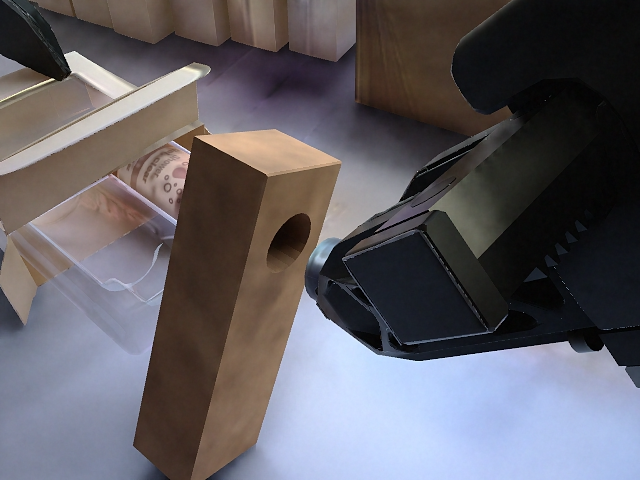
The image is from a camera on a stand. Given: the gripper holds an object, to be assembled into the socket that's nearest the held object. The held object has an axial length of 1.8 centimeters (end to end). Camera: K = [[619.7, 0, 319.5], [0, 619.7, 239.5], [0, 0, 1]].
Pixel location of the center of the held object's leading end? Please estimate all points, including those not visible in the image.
(326, 269)
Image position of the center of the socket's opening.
(289, 243)
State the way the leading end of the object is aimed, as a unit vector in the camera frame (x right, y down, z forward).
[-0.76, -0.21, 0.62]
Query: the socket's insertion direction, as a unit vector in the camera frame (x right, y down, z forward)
[-0.78, -0.44, 0.44]
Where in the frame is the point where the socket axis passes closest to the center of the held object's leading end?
(325, 264)
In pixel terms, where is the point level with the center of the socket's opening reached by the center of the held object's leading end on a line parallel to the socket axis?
(291, 248)
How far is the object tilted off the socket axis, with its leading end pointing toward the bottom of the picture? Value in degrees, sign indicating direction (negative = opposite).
10.5
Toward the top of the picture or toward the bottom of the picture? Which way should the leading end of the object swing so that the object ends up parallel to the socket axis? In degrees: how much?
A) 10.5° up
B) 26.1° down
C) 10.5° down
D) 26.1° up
A
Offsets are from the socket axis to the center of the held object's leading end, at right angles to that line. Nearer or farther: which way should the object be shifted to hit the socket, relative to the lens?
Nearer
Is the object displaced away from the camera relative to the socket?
Yes
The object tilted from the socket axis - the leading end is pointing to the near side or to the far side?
far side
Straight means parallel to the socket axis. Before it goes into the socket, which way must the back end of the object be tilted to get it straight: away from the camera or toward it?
The back end must be tilted 13.1° away from the camera.
